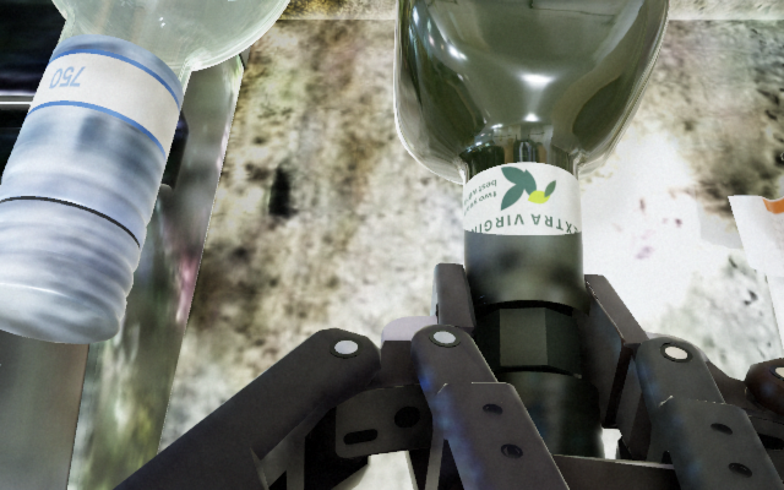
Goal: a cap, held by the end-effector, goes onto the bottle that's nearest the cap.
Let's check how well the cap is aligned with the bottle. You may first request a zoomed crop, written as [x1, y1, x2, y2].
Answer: [430, 260, 660, 490]
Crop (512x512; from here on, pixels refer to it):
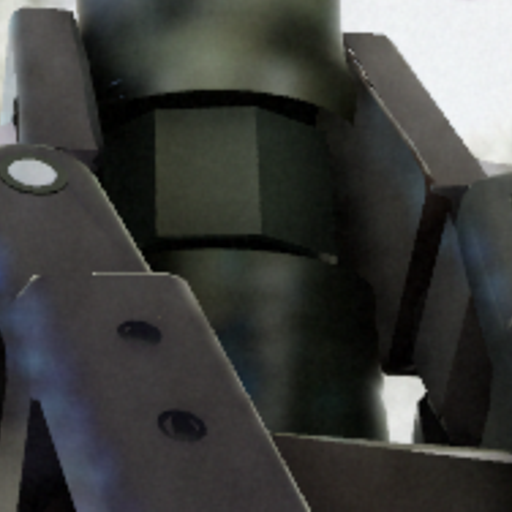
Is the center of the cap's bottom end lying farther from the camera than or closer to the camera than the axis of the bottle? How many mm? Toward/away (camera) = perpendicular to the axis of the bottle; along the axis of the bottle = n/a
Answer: 3.1 mm closer
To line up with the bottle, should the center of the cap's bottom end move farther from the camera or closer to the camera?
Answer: farther
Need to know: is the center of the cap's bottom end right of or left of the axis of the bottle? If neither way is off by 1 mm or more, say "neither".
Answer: neither
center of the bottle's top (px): (215, 273)
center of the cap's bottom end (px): (215, 297)
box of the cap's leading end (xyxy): [60, 248, 376, 337]
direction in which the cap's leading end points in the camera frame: [0.06, -0.88, 0.48]
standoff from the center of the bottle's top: 3.4 mm
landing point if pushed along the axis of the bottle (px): (213, 263)
